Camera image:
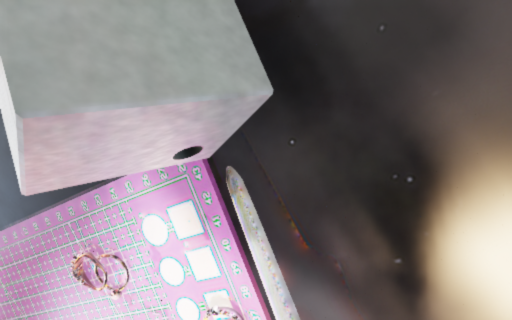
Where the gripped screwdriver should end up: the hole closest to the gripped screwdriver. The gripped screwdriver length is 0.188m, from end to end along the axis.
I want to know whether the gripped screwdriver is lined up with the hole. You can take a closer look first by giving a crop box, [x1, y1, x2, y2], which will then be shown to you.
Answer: [140, 90, 360, 310]
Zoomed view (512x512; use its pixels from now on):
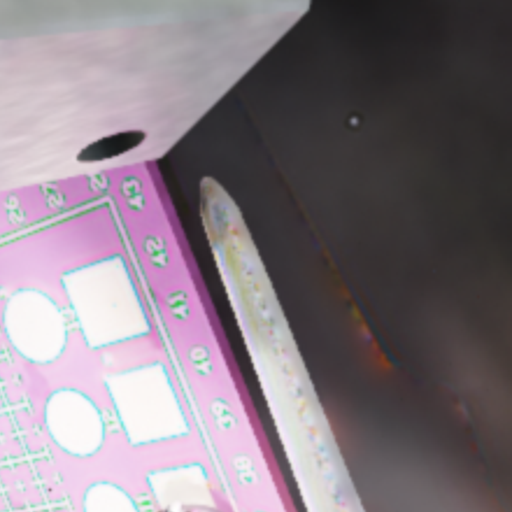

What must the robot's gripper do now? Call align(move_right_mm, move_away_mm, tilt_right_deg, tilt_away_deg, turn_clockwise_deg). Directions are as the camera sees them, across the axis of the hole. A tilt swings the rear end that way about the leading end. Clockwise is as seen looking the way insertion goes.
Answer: align(-7.9, 0.9, 1, 11, 0)
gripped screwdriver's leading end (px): (206, 177)
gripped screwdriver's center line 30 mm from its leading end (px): (316, 475)
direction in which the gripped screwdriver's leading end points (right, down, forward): [-0.35, -0.85, 0.39]
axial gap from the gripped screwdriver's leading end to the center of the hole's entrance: 7 mm
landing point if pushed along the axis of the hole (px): (183, 118)
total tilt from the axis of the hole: 11°
